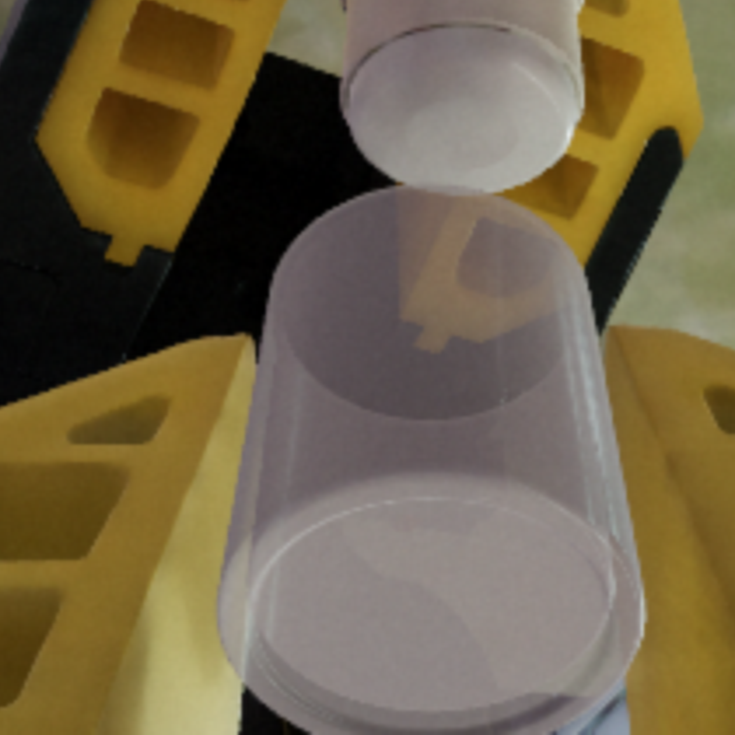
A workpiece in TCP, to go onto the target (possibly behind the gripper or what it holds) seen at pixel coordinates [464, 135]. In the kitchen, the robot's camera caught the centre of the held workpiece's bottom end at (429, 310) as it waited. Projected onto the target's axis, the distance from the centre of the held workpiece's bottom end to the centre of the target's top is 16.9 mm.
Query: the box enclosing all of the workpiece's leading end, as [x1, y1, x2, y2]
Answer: [269, 180, 588, 426]
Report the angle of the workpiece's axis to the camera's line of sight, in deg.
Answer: 43 deg
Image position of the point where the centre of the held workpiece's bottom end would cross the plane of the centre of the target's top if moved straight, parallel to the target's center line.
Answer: (429, 140)
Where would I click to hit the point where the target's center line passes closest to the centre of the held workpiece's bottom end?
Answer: (469, 305)
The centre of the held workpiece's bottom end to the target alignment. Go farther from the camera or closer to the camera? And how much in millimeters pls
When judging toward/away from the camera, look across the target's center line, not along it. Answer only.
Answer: Closer, 0.6 mm
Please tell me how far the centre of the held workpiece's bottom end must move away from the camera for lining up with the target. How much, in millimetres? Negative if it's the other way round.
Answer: -0.6
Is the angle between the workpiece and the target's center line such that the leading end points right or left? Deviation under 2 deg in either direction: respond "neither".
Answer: neither
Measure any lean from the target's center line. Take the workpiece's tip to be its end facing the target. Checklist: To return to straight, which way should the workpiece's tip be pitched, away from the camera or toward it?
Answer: The tip should be pitched 15° toward the camera.
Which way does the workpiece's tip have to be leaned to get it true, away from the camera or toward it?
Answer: Toward
